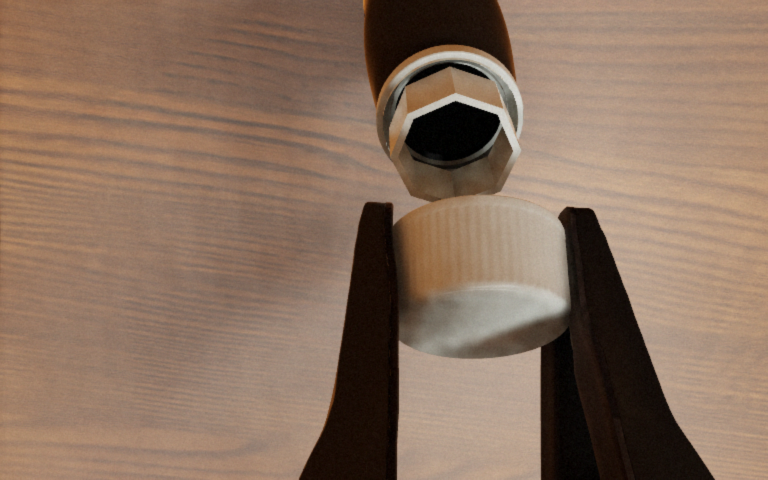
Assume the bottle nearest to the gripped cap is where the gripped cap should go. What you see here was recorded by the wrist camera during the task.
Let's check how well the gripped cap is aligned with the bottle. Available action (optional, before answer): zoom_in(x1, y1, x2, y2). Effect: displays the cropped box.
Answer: zoom_in(300, 30, 630, 360)
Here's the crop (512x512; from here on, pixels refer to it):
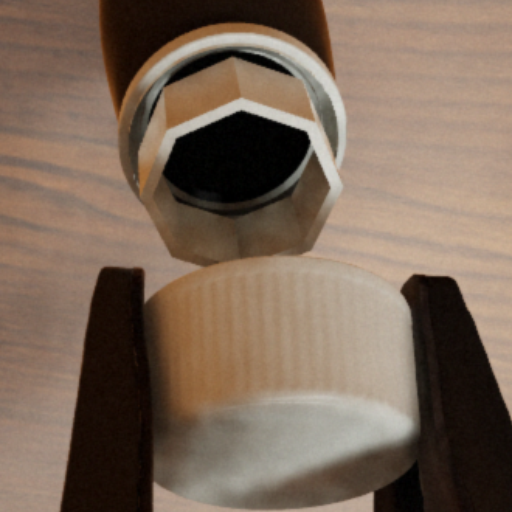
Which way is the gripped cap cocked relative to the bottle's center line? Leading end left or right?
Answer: right
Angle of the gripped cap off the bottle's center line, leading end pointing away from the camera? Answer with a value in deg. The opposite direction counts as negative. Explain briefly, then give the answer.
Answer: If it were straight, the gripped cap would be seen about 35° from end-on
It's seen about 61° from end-on
Its rear end leans 61 - 35 = 26° away from the camera, so its leading end points toward the camera
Answer: -26
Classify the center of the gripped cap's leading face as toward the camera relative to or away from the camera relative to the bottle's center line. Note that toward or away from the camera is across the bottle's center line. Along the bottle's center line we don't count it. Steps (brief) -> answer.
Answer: Leading end at [270, 329], bottle at [241, 192]
Gap along the axis ≈ 22.2 mm
Pushed straight on, it lands at [252, 226]
Its miss has a component of 35.9 px away from the camera
Scale that way ≈ 7.14 px/mm
Offset = 35.9 / 7.14 = 5.0 mm
Answer: away
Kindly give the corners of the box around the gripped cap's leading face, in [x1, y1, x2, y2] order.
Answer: [133, 253, 410, 391]
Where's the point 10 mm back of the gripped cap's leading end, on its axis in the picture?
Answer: [275, 412]
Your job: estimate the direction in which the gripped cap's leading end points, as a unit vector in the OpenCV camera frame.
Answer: [0.00, -0.87, 0.50]
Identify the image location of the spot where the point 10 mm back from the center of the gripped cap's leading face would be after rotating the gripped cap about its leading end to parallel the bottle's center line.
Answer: [280, 385]
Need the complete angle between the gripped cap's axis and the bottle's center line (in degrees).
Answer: 26
